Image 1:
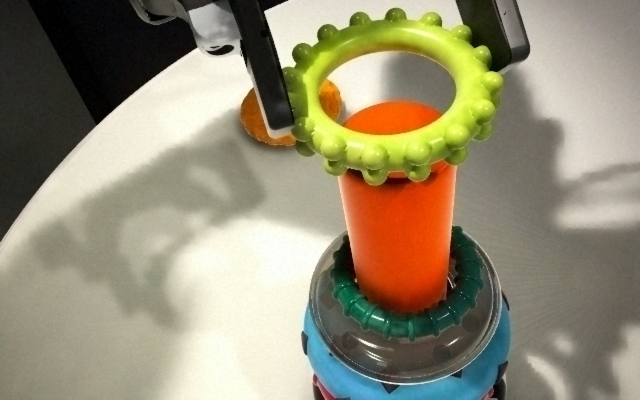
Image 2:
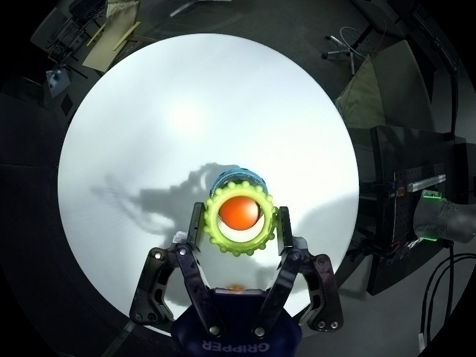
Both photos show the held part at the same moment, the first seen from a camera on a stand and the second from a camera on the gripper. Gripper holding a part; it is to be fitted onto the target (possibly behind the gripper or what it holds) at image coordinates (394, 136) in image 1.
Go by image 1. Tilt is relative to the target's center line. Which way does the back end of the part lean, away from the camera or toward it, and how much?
Toward the camera, 4 degrees.

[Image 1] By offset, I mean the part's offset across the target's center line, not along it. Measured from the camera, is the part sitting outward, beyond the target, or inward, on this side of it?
Outward

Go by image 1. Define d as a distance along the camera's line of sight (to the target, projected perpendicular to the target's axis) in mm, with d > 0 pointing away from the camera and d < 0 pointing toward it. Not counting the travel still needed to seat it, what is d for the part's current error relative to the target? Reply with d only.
4.5

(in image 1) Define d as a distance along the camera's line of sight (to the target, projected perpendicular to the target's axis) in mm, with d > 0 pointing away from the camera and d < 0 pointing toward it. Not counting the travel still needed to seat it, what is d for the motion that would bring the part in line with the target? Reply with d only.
-4.5

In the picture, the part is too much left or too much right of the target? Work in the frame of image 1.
Too much left

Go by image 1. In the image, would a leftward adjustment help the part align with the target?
No

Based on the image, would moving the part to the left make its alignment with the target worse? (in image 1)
Yes
